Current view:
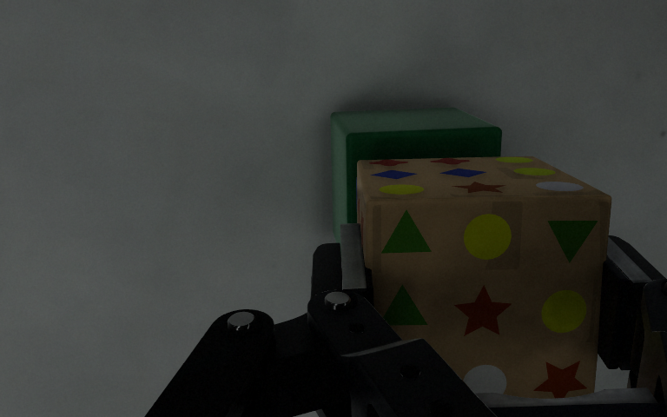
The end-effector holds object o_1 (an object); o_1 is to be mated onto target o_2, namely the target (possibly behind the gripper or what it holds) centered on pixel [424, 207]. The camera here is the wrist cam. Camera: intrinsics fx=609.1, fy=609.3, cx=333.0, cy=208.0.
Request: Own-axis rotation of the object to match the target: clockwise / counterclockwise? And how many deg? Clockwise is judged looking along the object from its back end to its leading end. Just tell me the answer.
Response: 1° counterclockwise
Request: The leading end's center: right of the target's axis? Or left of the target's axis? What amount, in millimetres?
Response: 3.7 mm right
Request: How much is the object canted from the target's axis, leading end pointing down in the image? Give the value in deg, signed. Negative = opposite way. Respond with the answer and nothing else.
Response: 3
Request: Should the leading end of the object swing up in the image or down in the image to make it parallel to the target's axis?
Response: Up
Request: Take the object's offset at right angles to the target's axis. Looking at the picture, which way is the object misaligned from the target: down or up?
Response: Down
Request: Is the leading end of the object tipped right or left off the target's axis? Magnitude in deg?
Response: 6° right
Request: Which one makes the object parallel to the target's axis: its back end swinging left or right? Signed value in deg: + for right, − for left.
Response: 6
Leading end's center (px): (442, 242)
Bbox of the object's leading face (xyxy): [356, 155, 533, 324]
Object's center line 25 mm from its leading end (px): (458, 269)
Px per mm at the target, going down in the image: 3.0
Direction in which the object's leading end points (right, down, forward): [0.00, -0.24, 0.97]
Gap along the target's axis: 9.4 mm
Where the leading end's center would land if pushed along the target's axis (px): (434, 232)
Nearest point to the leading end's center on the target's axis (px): (432, 216)
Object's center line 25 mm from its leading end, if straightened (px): (468, 274)
